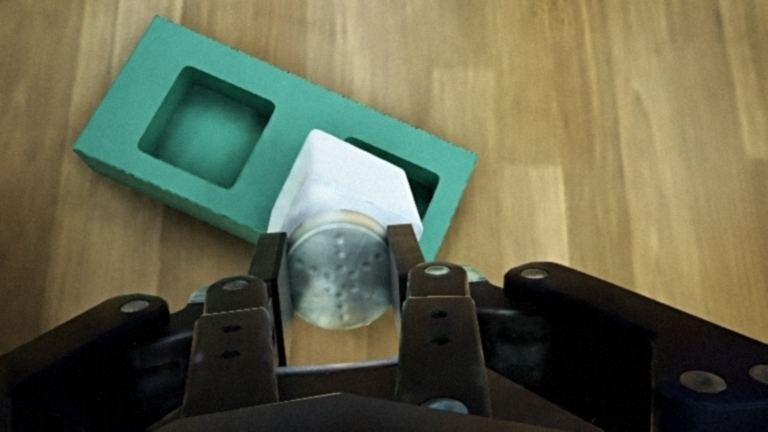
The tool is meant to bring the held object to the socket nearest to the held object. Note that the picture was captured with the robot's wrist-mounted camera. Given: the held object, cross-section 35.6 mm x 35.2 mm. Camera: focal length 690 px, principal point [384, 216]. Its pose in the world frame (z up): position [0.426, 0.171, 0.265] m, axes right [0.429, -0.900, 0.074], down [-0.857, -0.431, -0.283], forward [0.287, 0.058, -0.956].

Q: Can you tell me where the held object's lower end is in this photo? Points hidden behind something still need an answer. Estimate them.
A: [338, 192]
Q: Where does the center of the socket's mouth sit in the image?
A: [373, 199]
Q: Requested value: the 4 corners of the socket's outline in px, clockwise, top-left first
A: [347, 134], [442, 175], [401, 267], [302, 223]
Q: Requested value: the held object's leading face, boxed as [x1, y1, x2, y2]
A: [268, 125, 407, 255]
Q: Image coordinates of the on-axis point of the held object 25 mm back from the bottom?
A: [338, 220]
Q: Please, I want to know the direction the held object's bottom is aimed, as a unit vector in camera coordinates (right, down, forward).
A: [-0.07, -0.37, 0.93]
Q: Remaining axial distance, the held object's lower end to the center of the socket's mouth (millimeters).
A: 15.1 mm
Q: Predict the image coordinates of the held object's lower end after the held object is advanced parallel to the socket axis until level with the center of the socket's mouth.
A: [337, 206]
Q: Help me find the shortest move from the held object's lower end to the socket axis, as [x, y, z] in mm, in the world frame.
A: [8.2, -10.5, 0.0]
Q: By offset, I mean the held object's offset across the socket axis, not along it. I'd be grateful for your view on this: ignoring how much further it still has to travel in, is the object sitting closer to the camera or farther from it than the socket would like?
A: closer
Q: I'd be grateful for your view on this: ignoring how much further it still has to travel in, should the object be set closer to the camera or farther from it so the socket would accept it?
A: farther
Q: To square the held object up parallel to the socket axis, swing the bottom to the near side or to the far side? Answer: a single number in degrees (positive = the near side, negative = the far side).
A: 38
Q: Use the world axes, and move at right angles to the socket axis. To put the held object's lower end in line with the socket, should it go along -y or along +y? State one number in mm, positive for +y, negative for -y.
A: -10.5
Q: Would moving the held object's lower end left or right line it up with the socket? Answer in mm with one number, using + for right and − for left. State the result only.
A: 12.7
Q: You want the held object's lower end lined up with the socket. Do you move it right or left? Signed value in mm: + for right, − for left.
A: 12.7
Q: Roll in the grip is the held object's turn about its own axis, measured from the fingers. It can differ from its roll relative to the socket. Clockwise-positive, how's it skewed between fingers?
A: +30°
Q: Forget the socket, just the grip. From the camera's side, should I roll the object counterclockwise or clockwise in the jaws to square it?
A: counterclockwise
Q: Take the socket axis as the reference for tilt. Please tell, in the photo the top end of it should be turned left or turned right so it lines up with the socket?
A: left
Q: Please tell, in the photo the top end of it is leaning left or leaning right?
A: right
